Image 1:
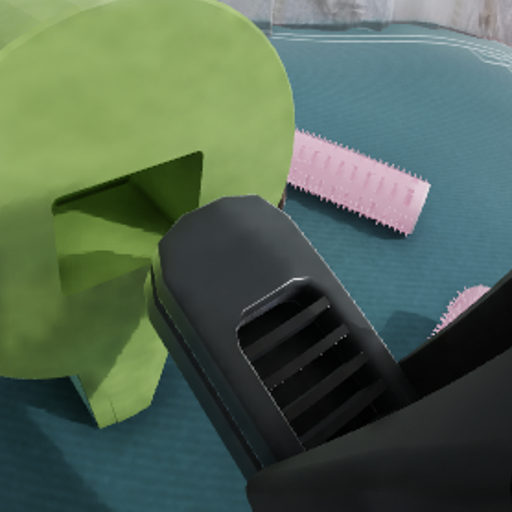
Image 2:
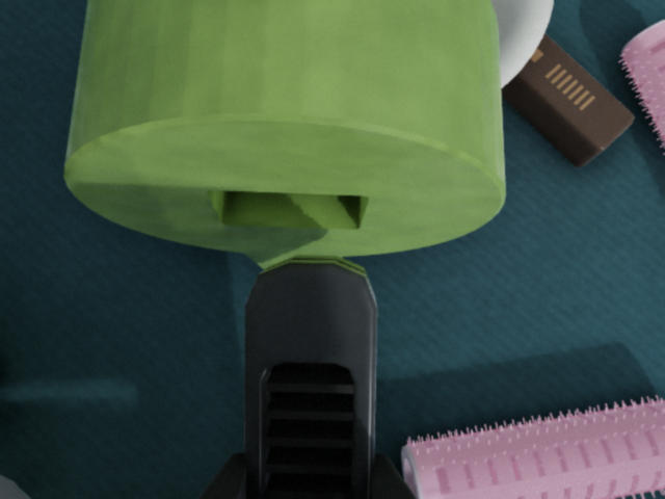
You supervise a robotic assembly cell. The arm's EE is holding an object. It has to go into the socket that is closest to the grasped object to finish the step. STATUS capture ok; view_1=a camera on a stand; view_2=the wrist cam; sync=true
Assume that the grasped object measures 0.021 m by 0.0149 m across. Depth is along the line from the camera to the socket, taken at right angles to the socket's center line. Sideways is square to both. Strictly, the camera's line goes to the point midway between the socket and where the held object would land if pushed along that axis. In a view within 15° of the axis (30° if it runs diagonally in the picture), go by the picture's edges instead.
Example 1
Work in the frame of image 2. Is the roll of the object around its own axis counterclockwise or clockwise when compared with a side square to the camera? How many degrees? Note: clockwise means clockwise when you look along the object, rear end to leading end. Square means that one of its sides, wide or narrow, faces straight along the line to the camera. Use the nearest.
counterclockwise, 3.9 degrees
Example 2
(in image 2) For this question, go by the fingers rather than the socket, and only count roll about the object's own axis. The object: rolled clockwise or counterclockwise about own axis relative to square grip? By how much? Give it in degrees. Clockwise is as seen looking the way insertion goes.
counterclockwise, 3.2 degrees
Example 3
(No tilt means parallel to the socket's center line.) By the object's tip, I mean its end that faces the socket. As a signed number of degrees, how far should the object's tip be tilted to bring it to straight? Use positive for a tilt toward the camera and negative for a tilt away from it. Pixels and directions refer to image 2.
-18.2°
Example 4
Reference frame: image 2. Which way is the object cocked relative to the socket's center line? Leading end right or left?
left
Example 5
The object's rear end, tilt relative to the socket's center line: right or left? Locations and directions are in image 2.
right
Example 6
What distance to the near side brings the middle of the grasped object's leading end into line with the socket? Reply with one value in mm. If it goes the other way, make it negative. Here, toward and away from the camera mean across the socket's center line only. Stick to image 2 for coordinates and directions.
-3.5
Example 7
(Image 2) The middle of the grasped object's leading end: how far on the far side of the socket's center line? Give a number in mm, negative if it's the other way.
-3.5
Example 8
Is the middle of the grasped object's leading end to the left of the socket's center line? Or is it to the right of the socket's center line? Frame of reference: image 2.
right
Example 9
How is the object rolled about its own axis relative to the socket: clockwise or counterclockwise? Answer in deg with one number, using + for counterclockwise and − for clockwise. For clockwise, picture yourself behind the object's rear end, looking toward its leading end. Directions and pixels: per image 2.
4.2
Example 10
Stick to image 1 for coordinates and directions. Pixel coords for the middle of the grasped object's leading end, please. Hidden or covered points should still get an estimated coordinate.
[191, 231]
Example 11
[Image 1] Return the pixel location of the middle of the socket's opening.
[132, 225]
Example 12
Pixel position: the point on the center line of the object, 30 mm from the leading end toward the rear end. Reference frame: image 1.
[309, 405]
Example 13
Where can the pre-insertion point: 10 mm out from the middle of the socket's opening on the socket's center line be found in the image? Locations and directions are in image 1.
[167, 263]
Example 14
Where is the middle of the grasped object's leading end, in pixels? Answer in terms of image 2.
[314, 258]
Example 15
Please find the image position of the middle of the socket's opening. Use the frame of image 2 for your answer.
[289, 211]
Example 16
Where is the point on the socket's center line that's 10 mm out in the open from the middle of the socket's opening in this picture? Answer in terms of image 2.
[287, 267]
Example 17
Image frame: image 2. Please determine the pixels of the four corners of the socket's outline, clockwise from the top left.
[205, 189], [370, 196], [359, 229], [222, 224]
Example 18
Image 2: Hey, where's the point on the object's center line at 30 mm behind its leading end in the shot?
[312, 432]
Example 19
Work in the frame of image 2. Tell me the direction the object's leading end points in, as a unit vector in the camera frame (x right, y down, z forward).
[0.02, -1.00, -0.08]
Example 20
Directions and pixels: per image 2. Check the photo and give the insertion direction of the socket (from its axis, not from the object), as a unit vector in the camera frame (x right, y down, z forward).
[0.03, -0.97, 0.23]
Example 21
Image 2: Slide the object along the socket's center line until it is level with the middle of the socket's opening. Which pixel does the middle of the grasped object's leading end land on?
[316, 206]
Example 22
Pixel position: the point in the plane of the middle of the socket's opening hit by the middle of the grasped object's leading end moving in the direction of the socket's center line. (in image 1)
[158, 199]
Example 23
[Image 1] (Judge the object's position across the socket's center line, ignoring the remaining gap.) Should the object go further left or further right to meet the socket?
left
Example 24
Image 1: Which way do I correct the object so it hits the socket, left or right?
left
